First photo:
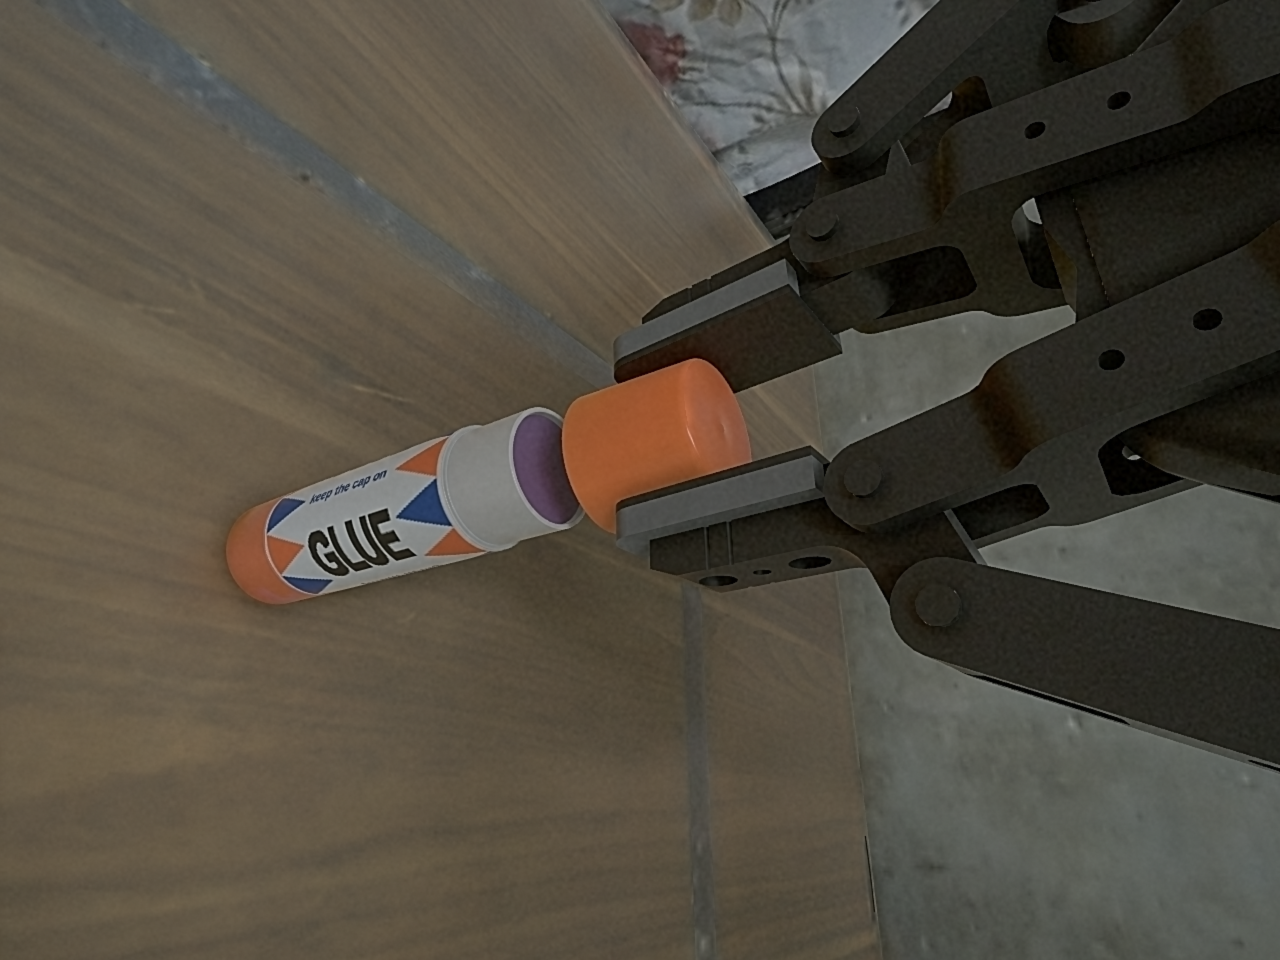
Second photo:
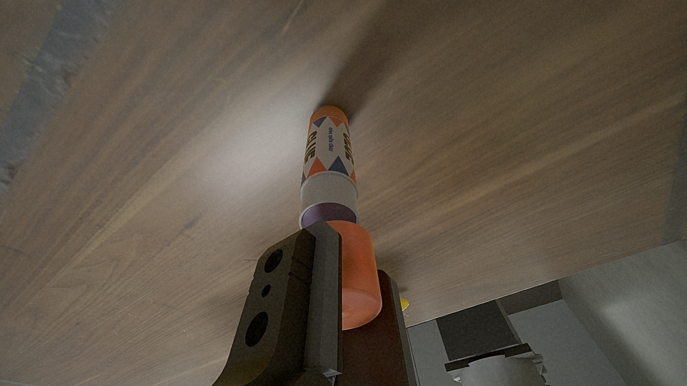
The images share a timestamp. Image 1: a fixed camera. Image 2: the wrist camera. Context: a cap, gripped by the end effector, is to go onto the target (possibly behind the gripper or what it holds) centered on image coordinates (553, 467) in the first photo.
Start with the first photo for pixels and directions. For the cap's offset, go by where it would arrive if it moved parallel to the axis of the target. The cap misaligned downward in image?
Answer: Yes

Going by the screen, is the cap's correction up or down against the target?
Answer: The correction is up on the screen.

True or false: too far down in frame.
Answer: True

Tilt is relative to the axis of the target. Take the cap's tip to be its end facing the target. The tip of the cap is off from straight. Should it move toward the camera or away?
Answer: away

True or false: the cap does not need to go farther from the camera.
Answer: True

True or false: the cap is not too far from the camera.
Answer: False

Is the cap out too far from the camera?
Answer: Yes
